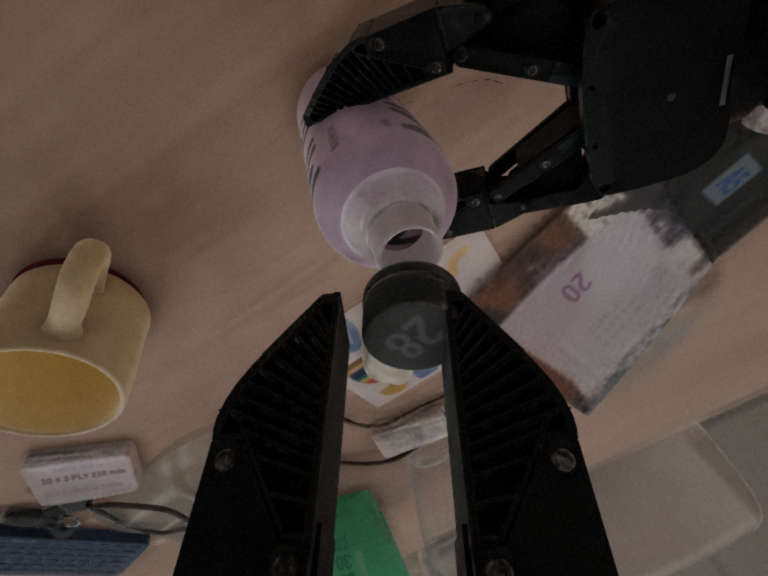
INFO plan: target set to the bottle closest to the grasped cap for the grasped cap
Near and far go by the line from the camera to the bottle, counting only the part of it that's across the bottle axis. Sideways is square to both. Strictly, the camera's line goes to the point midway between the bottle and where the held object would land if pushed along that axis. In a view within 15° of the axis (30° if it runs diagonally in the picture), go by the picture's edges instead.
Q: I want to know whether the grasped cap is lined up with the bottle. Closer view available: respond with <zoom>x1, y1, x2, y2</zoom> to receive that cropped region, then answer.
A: <zoom>320, 170, 520, 370</zoom>
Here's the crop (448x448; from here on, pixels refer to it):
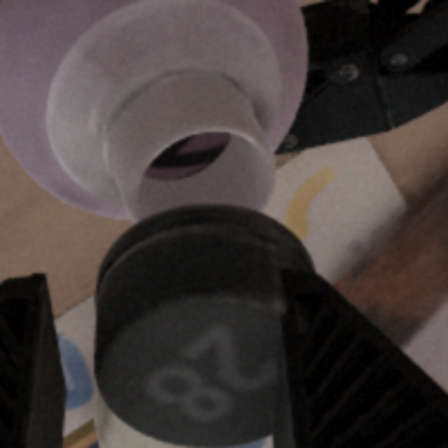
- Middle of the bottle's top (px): [204, 190]
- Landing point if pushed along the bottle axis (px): [168, 199]
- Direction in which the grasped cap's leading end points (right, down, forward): [0.02, -0.65, 0.76]
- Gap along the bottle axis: 22 mm
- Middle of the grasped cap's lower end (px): [205, 288]
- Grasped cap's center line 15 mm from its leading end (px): [209, 367]
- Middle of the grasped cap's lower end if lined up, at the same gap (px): [245, 278]
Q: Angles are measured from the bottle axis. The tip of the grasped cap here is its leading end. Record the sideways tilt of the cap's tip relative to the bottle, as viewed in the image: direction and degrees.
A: Right, 13°
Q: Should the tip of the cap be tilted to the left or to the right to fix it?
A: The tip should be tilted to the left.
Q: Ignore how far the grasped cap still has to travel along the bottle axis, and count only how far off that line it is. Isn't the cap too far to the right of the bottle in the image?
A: No
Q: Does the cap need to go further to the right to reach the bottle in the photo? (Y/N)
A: Y
